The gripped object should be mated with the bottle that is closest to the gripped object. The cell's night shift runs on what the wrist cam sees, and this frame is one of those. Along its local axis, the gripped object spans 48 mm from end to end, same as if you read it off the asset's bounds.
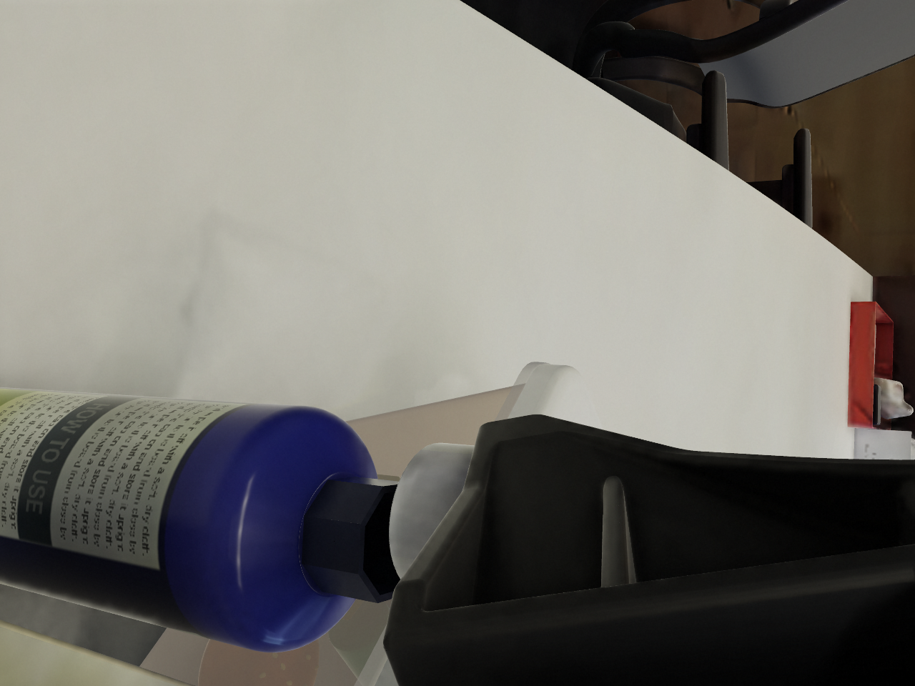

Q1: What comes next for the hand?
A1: Move the gripped object 5.8 mm toward the bottom of the picture and 3.4 mm nearer to the camera. Then push it straight on.
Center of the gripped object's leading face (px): x=431, y=516
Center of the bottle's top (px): x=394, y=542
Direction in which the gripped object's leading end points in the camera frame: [-0.85, -0.02, 0.52]
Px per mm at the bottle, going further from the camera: 2.9
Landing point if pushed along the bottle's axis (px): x=408, y=513
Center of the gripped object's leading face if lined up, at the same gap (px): x=417, y=545
